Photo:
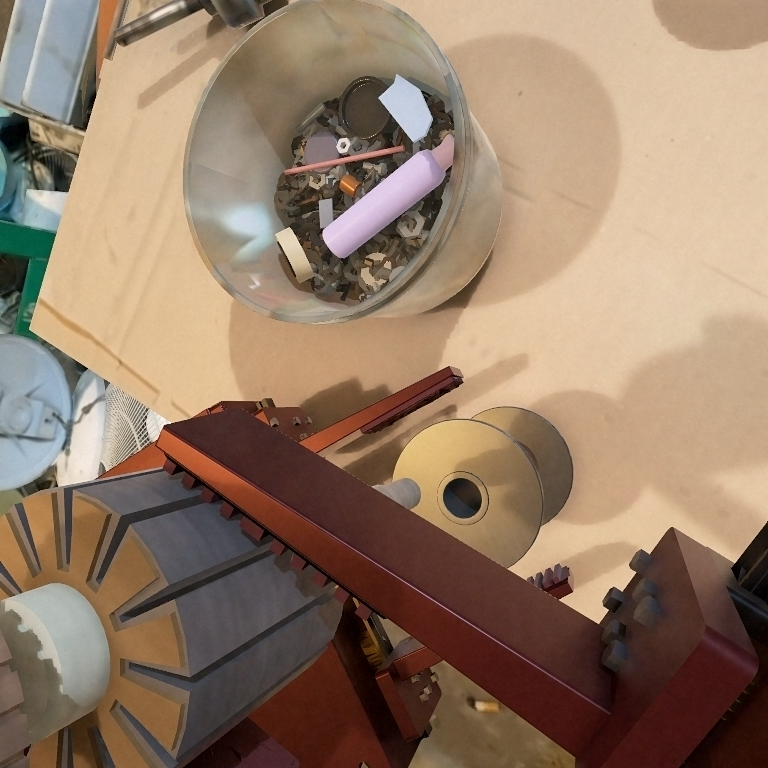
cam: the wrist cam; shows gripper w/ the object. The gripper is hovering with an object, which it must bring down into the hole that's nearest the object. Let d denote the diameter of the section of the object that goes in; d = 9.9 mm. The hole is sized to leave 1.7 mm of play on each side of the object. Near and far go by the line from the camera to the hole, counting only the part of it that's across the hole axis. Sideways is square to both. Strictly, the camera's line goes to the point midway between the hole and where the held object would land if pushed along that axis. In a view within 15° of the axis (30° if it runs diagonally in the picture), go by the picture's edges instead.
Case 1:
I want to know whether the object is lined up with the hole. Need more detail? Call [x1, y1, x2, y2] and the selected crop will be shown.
[350, 400, 510, 560]
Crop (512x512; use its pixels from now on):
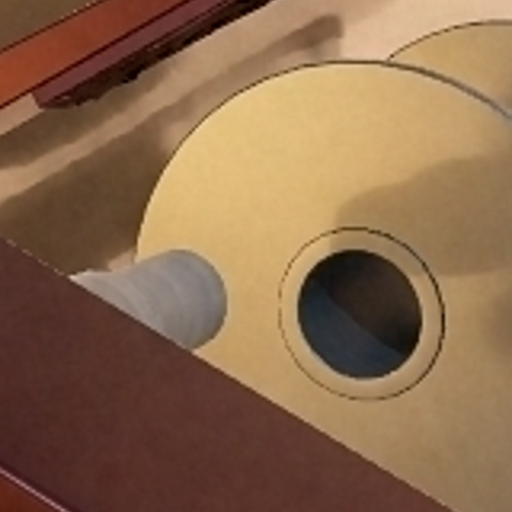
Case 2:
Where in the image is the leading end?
[185, 297]
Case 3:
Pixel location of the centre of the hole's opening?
[358, 314]
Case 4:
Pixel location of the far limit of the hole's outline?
[307, 342]
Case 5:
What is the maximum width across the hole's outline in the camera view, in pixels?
130 px
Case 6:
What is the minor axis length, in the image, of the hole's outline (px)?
116 px
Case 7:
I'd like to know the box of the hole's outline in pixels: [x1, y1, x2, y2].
[299, 252, 419, 377]
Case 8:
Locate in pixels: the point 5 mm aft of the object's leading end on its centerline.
[164, 306]
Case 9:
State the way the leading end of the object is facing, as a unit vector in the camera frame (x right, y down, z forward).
[0.44, -0.03, 0.90]
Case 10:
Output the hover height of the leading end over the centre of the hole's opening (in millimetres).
24.3 mm
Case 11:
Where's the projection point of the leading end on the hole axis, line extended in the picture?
[278, 365]
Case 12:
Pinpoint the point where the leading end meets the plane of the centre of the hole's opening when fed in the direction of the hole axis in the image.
[273, 254]
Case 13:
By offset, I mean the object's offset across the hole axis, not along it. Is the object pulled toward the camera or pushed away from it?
pushed
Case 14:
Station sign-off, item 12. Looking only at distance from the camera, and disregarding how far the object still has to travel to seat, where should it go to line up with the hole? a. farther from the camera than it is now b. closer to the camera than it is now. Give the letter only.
b
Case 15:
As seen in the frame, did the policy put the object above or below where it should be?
Above
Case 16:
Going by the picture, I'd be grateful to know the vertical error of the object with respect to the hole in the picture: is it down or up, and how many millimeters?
Up, 10.2 mm
